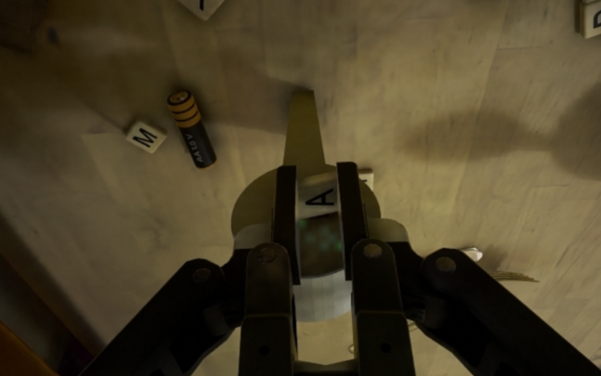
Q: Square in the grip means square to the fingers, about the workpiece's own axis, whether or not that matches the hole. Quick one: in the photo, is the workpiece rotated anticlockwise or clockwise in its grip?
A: It's rotated anticlockwise in its grip.

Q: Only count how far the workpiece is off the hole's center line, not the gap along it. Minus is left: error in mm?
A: 5.3 mm

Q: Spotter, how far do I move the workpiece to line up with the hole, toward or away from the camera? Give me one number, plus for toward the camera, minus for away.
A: -3.2 mm

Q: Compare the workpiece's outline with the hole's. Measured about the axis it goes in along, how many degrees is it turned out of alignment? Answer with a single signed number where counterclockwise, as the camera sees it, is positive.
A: +13 degrees
